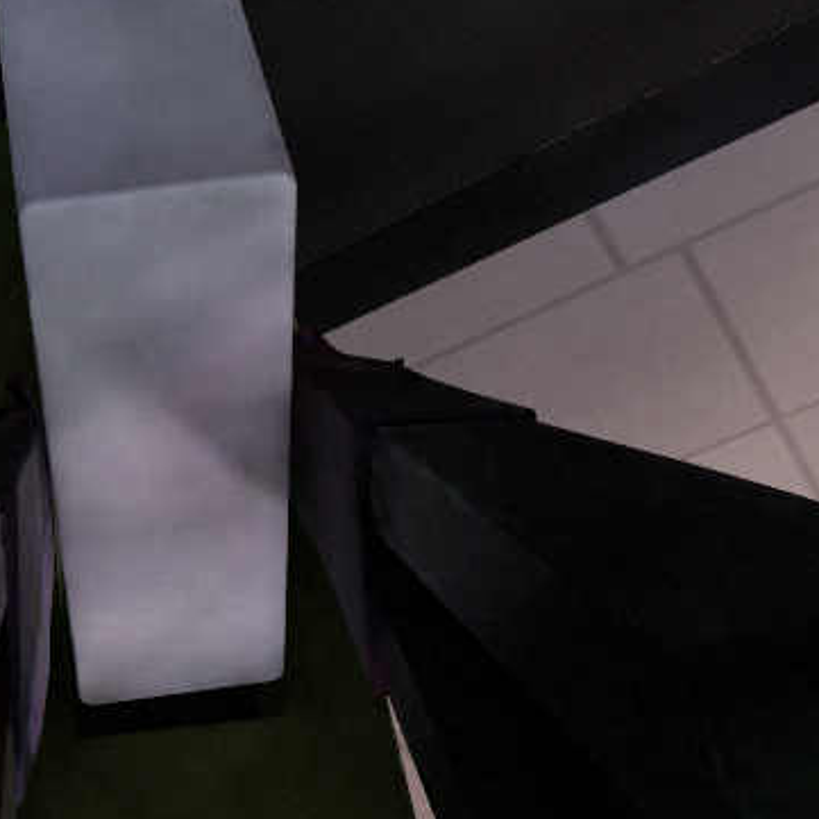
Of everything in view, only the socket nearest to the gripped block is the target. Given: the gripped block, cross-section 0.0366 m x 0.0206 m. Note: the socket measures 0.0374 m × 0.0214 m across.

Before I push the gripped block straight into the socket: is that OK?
Not yet. Move the gripped block 2.1 mm closer to the camera. Then push it straight in.
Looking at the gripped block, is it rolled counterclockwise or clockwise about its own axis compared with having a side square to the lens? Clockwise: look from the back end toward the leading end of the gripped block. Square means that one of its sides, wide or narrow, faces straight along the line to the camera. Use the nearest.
counterclockwise
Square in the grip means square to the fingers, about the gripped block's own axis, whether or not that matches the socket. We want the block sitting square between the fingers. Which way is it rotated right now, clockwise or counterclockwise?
Right now it's rotated counterclockwise, by 2°.
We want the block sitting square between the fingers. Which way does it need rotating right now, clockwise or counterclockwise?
It needs rotating clockwise, by 2°.
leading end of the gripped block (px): (157, 541)
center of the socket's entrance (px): (156, 564)
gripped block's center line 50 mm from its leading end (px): (136, 205)
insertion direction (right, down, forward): [0.05, 0.75, 0.66]
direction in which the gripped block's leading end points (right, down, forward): [0.06, 0.76, 0.64]
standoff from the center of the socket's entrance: 1.0 mm
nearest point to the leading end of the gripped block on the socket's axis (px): (156, 558)
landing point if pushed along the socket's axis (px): (157, 547)
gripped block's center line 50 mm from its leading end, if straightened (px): (143, 213)
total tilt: 1°
